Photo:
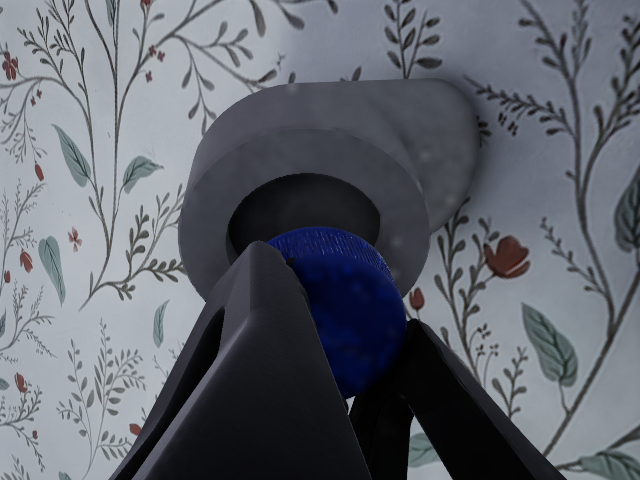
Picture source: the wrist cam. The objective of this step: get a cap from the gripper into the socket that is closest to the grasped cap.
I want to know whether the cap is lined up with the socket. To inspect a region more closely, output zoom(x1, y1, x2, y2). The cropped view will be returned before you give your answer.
zoom(160, 120, 460, 420)
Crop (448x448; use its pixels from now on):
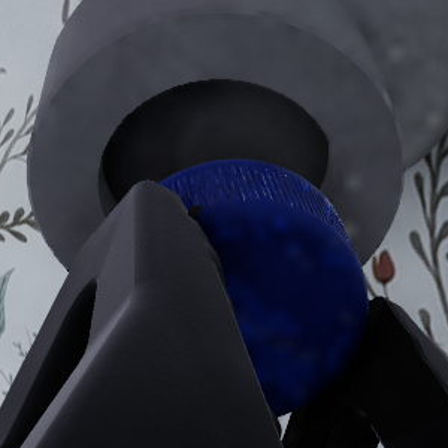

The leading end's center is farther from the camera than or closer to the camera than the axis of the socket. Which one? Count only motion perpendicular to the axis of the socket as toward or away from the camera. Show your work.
Leading end at x=229, y=271, socket at x=217, y=186
Gap along the axis ≈ 14.8 mm
Pushed straight in, it lands at x=223, y=205
Its miss has a component of 18.9 px farther from the camera
Scale that way ≈ 6.19 px/mm
Offset = 18.9 / 6.19 = 3.1 mm
Answer: Farther

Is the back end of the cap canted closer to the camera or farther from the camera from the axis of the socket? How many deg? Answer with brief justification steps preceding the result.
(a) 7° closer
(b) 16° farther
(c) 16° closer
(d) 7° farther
If it were straight, the cap would be seen about 37° from end-on
It's seen about 30° from end-on
Its back end leans 37 - 30 = 7° closer to the camera, so its leading end points farther from the camera
Answer: a

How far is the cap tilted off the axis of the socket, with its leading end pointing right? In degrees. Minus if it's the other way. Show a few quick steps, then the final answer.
Leading end at x=229, y=271
10 mm back along its center line: x=241, y=313
If it were straight, that would be at x=233, y=323
The difference has a component of 9.1 px right
At about 8.71 px/mm, that's 9.1 / 8.71 = 1.0 mm
Its back end leans asin(1.0 / 10) = 6° that way, so its leading end points left
Answer: -6

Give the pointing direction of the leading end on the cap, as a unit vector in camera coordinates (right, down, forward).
[-0.15, -0.40, 0.90]

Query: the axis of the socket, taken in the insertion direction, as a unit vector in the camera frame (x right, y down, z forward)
[-0.06, -0.53, 0.85]
